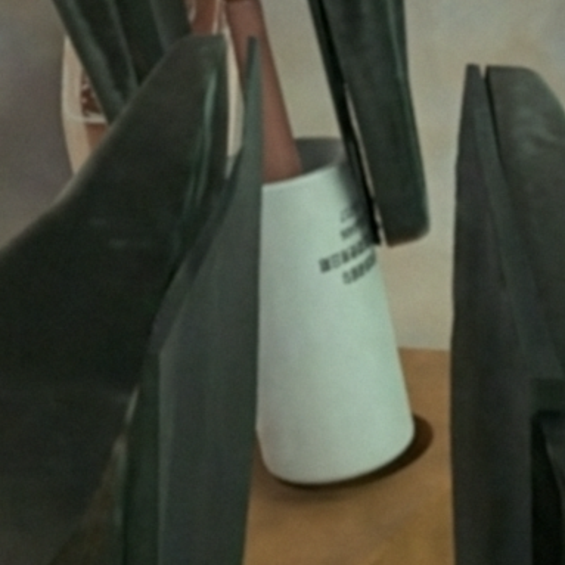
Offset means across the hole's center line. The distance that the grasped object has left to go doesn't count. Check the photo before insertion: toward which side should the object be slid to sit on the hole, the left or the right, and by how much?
The right, 1.1 mm

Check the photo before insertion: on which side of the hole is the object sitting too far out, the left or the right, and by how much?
The left, 1.1 mm

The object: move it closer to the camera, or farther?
Farther

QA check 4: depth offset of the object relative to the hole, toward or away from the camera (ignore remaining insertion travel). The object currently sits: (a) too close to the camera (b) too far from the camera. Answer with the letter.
a
